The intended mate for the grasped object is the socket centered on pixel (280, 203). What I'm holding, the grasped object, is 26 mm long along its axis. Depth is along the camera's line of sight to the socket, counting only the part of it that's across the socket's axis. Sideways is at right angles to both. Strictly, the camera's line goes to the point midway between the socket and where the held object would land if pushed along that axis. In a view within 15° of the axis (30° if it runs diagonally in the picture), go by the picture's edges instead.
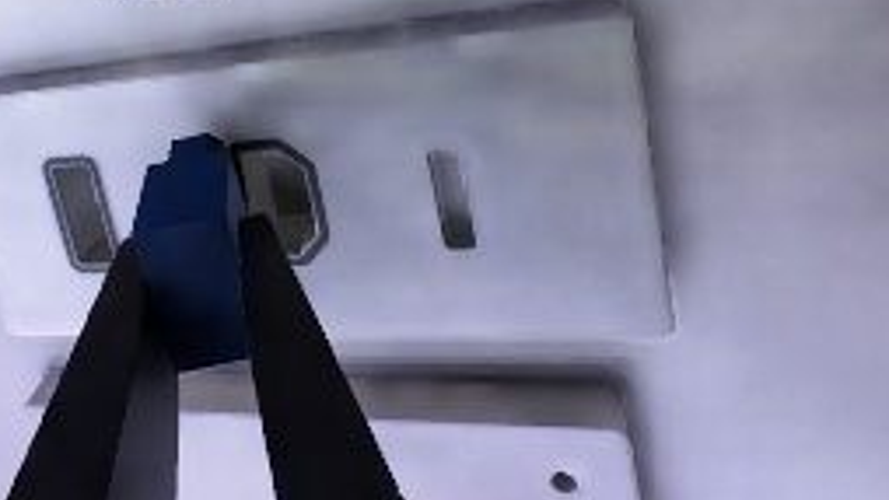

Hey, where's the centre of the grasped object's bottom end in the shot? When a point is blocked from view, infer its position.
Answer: [208, 179]
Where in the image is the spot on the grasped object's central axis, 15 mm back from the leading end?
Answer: [204, 239]
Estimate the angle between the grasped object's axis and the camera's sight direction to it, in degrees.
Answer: 32
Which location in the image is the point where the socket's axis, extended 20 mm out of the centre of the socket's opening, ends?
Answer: [250, 284]
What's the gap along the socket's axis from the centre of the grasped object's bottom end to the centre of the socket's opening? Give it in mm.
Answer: 2.9 mm
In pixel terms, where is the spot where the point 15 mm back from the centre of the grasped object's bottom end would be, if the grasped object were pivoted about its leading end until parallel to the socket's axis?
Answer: [176, 234]
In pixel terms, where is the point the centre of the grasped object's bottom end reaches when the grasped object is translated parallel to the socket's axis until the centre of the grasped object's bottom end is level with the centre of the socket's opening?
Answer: [214, 170]
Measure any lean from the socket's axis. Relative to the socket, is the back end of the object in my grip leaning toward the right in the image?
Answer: Yes
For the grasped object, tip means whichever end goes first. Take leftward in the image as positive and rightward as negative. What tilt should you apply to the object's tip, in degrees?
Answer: -15°
